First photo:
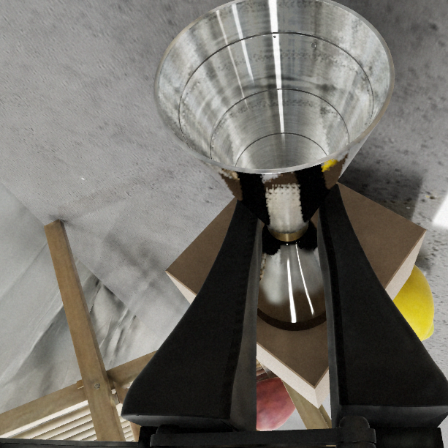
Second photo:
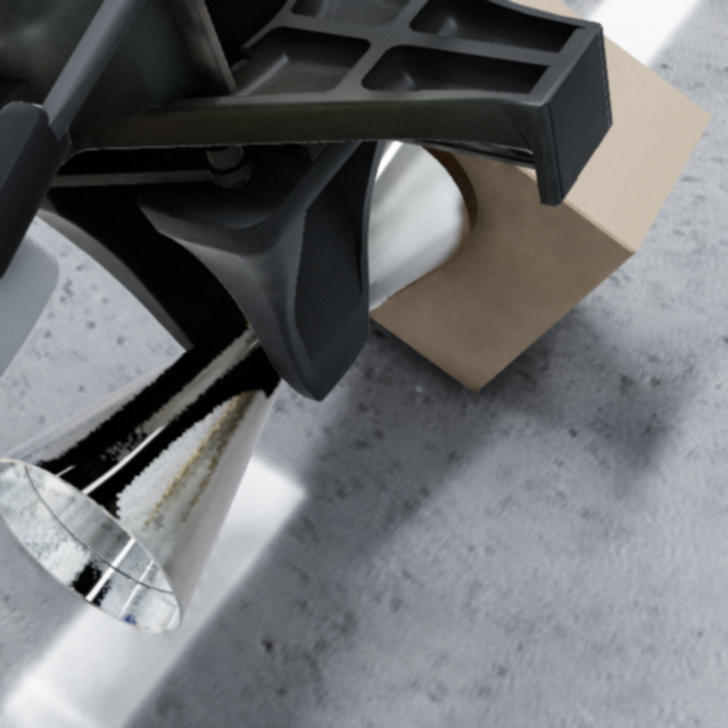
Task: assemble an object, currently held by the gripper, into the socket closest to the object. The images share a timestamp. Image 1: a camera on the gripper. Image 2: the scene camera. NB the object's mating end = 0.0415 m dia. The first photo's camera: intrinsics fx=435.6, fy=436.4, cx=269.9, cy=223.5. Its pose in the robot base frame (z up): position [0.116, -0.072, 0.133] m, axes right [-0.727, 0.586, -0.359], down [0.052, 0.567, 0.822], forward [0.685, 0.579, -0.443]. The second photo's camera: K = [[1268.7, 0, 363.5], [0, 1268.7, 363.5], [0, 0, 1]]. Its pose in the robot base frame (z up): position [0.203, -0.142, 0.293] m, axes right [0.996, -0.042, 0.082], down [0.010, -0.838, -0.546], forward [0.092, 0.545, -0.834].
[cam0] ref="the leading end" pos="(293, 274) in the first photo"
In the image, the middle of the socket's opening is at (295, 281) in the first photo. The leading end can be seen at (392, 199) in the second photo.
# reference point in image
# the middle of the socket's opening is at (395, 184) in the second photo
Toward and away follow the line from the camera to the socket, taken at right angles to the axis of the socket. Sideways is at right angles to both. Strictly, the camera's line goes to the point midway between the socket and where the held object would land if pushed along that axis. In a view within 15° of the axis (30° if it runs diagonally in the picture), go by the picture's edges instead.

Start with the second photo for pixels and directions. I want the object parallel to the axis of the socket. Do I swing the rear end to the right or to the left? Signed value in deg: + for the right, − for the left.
4
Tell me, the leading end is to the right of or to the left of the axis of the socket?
Right
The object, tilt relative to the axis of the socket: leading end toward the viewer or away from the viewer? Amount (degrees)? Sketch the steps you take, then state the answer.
Leading end at (392, 199)
50 mm back along its center line: (272, 334)
If it were straight, that would be at (284, 348)
The difference has a component of 3.8 px toward the viewer
At about 2.29 px/mm, that's 3.8 / 2.29 = 1.7 mm
Its rear end leans asin(1.7 / 50) = 2° that way, so its leading end points away from the viewer
=> Away, 2°
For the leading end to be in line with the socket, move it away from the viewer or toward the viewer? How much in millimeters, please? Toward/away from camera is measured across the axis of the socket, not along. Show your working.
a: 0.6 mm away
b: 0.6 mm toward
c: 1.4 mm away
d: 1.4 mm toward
The second photo: leading end at (392, 199), socket at (395, 184)
The first photo: leading end at (293, 274), socket at (295, 281)
Let g be the gap along the axis, d the offset away from the second photo's camera, and s the offset to the right in the second photo
s ≈ 1.7 mm
In the second photo it looks 3.2 mm out along the axis: 0.79 g + 0.62 d = 3.2
In the first photo it looks -0.1 mm across the axis (right is positive): 0.73 d - 0.68 s = -0.1
Solving: g = 2.9 mm, d = 1.4 mm
=> d
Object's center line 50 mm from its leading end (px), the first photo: (287, 220)
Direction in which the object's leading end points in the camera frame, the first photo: [0.09, 0.45, 0.89]
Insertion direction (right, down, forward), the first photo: [0.12, 0.51, 0.85]
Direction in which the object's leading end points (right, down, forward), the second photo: [0.53, -0.65, 0.54]
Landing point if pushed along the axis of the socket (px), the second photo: (398, 191)
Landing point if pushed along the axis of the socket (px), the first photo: (293, 276)
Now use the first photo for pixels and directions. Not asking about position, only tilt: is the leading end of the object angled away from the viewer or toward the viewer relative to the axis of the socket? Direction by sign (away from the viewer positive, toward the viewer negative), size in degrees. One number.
4
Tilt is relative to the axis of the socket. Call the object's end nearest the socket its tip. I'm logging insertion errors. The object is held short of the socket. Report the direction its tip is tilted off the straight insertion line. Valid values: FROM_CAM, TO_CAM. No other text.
FROM_CAM
